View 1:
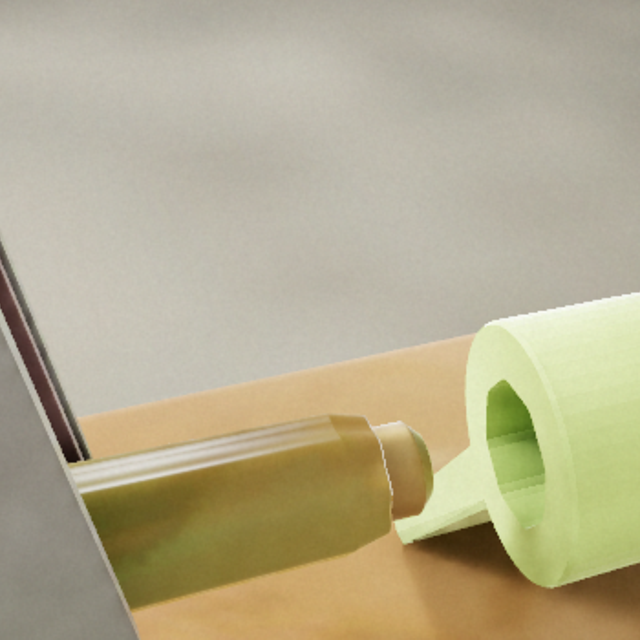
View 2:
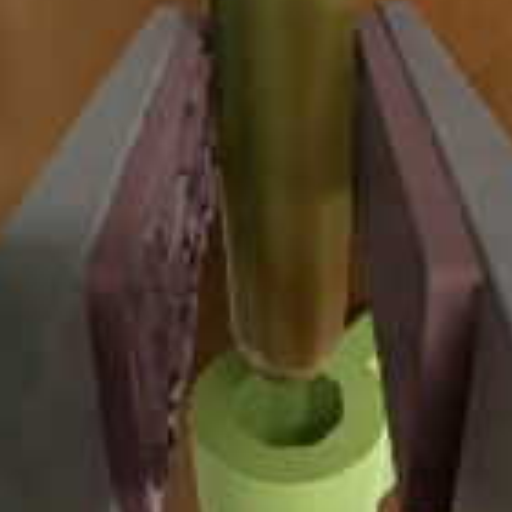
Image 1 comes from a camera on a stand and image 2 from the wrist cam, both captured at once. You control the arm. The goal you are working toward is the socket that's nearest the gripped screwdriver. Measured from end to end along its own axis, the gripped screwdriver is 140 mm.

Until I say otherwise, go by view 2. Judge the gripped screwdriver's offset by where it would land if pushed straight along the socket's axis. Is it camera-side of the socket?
Yes.

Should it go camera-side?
No.
